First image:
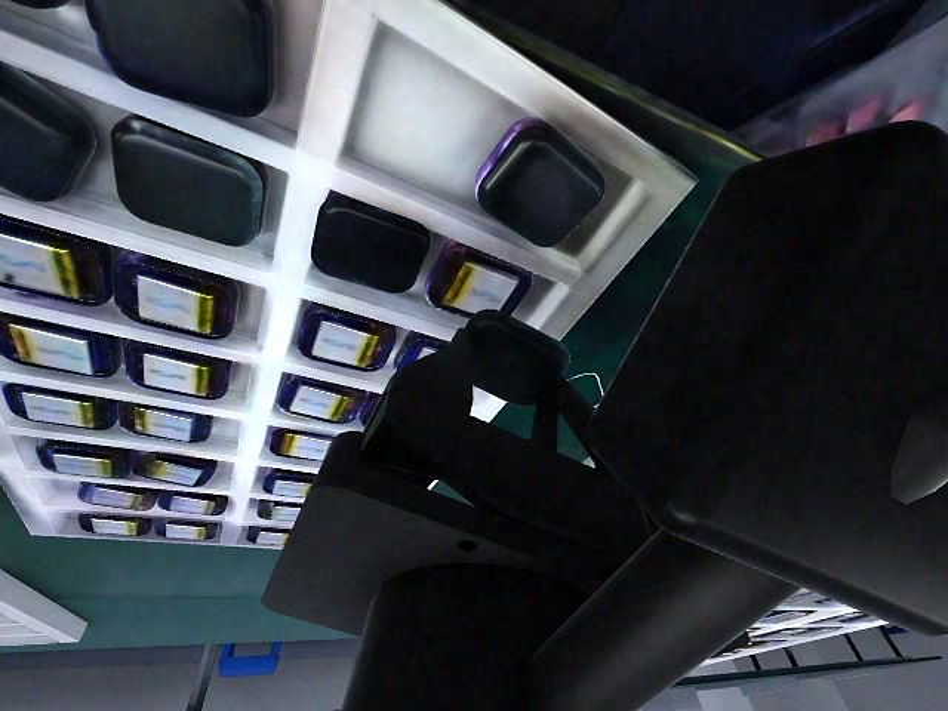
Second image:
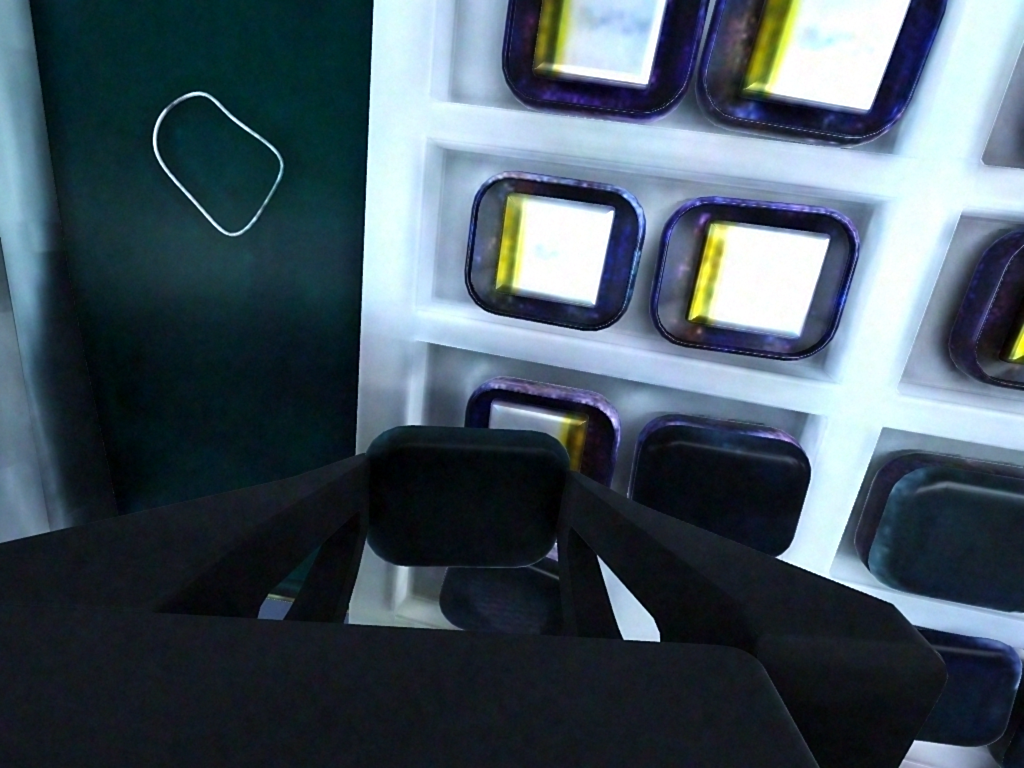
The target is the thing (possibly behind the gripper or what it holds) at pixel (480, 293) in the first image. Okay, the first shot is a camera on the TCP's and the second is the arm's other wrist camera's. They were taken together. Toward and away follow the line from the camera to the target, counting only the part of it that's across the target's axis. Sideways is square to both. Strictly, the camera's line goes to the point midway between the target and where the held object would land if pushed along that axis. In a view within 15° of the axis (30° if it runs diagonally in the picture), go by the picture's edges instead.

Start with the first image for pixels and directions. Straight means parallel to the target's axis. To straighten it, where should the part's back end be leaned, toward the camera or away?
It should be leaned away from the camera.

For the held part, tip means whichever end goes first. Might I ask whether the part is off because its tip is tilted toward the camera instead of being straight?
No

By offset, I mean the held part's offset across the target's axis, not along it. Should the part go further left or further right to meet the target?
left

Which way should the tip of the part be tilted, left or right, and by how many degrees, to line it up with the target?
Left, 10 degrees

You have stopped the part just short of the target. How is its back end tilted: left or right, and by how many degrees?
Left, 10°

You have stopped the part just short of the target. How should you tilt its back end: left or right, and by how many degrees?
Right, 10°

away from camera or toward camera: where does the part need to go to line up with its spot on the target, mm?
toward camera, 7.8 mm

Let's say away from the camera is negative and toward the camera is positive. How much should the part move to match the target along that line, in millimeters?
+7.8 mm

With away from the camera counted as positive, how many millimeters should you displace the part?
-7.8 mm
